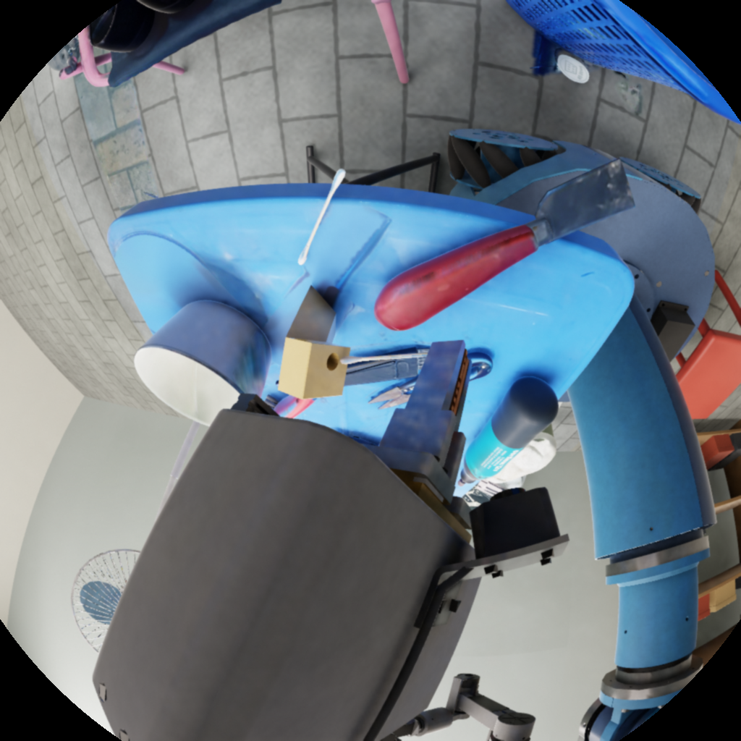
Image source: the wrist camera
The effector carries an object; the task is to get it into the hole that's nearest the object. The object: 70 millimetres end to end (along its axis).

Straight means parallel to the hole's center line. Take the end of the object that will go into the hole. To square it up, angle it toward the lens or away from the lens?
Toward the lens
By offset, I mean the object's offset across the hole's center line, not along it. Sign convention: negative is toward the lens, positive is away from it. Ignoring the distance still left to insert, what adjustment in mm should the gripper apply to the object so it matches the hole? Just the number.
-6.9
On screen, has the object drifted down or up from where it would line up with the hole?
Up
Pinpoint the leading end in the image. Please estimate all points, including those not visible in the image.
[341, 360]
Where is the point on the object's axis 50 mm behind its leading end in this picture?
[420, 354]
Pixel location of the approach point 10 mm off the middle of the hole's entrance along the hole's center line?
[346, 365]
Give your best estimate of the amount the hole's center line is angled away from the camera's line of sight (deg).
52°
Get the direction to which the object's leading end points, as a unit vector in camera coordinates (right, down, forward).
[-0.84, 0.04, 0.55]
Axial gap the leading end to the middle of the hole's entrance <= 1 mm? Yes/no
Yes
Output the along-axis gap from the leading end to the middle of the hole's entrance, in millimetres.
0.3 mm
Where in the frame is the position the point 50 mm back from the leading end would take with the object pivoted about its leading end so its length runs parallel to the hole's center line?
[419, 380]
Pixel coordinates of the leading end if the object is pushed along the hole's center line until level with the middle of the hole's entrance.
[340, 360]
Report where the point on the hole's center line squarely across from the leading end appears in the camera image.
[333, 361]
